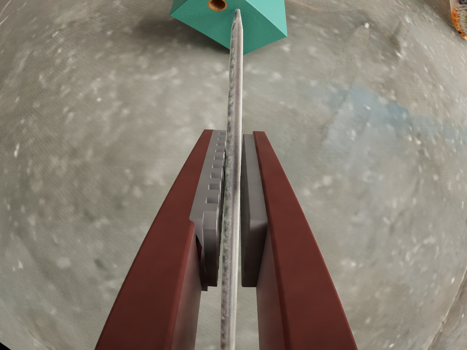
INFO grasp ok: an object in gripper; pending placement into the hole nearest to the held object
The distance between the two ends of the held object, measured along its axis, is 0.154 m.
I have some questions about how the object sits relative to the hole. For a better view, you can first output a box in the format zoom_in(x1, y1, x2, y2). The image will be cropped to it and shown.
zoom_in(180, 0, 280, 100)
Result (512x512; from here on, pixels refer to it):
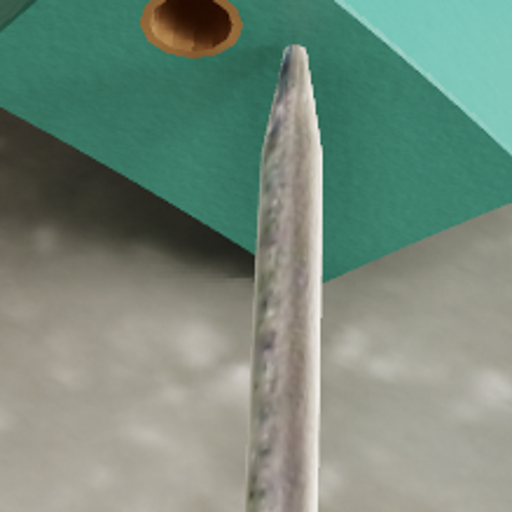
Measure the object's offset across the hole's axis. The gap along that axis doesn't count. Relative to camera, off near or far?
Far
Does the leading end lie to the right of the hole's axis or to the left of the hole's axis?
right
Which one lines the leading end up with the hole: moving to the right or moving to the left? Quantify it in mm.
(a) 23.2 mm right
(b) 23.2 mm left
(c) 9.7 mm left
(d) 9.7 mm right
c
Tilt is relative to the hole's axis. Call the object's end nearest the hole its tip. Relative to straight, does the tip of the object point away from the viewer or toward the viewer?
away
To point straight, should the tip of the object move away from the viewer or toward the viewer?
toward
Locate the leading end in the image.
(295, 52)
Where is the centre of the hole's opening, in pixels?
(191, 24)
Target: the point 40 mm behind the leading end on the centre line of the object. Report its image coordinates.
(284, 402)
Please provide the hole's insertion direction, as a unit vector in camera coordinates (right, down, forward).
[0.05, -0.99, 0.11]
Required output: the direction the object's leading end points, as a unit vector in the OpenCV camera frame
[0.03, -0.99, 0.14]
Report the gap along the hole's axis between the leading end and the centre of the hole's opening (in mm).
1.5 mm
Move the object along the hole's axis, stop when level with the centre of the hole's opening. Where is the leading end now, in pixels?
(295, 41)
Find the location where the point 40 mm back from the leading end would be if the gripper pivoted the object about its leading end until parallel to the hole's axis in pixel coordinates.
(272, 410)
